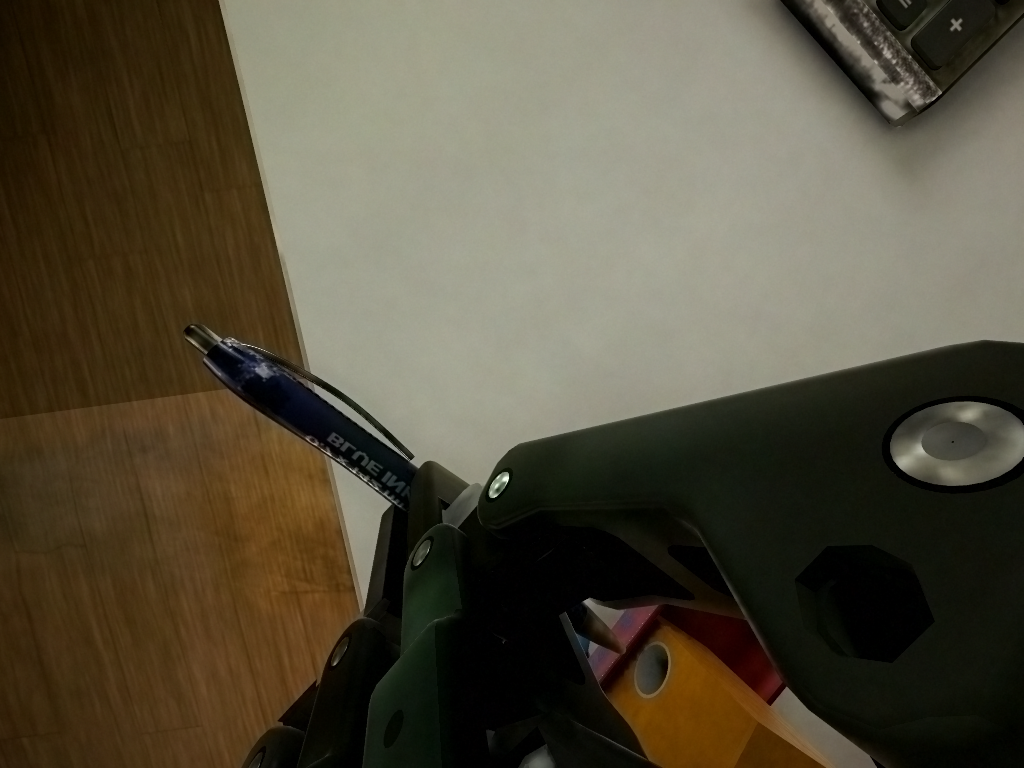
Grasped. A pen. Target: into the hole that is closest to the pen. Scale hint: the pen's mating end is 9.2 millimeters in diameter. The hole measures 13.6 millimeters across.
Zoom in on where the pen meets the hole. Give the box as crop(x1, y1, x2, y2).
crop(500, 550, 680, 730)
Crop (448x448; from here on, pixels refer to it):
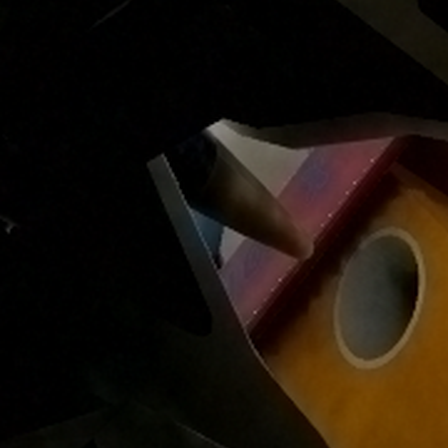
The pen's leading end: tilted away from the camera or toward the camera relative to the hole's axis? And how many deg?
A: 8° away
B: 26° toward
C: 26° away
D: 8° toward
A
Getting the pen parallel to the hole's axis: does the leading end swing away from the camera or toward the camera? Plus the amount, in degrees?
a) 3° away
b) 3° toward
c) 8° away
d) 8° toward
d
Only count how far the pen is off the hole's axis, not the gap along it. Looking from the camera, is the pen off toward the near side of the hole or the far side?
Far side
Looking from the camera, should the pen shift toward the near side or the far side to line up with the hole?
Near side
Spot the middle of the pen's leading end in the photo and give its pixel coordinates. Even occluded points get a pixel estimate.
(306, 249)
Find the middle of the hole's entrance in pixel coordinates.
(377, 295)
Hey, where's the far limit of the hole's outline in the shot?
(347, 274)
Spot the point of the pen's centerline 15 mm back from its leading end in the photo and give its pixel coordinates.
(215, 181)
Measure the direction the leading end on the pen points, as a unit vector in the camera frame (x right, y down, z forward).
[0.75, 0.64, 0.18]
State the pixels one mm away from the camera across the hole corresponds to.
5.7
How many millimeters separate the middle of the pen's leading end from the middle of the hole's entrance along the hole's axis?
9.4 mm
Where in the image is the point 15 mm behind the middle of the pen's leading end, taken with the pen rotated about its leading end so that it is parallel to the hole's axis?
(204, 181)
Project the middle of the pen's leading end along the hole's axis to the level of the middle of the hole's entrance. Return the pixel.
(369, 292)
